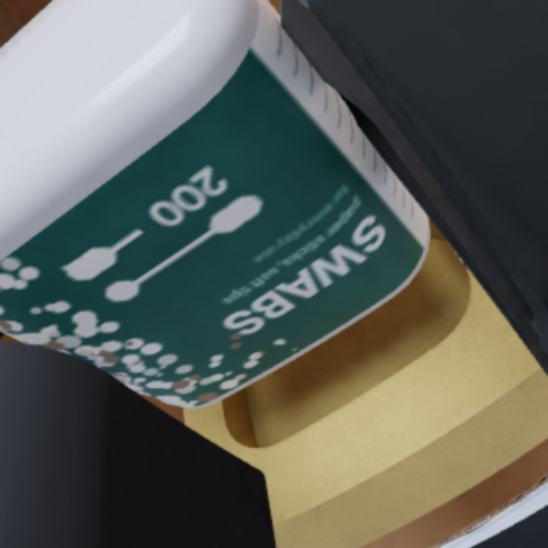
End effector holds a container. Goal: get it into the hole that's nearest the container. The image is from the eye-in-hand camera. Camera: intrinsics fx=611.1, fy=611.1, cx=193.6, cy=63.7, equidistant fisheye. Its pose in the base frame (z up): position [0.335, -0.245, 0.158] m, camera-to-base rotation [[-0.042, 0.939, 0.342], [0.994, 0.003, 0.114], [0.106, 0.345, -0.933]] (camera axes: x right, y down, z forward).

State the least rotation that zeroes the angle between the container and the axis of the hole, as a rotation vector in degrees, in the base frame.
[8, -9, 0]
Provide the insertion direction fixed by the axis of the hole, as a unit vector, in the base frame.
[0.73, 0.68, 0.00]
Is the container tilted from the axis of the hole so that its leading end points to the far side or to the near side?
Far side
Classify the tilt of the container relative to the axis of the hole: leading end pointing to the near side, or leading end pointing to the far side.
Far side
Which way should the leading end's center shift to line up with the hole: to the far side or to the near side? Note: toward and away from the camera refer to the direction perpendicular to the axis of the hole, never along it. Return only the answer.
Far side
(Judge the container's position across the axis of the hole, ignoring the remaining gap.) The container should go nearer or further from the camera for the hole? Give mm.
Further, 3.3 mm.
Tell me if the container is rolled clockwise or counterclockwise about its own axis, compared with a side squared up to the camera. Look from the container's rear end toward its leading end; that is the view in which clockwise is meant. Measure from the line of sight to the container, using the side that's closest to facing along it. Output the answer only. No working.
Clockwise
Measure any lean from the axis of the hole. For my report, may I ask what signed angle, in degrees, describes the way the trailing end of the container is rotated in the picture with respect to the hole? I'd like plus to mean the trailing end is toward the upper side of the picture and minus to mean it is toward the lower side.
-4°
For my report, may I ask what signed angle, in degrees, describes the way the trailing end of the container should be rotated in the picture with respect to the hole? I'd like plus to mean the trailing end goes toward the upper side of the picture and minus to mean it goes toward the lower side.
+4°
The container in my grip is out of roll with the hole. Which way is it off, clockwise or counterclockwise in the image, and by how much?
Clockwise, by 2°.
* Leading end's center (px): (268, 269)
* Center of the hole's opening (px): (331, 327)
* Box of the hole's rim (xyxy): [214, 212, 469, 447]
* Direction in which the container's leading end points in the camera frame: [0.60, 0.61, 0.52]
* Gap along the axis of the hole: 27.5 mm
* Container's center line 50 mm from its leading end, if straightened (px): (83, 97)
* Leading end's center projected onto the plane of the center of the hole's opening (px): (340, 333)
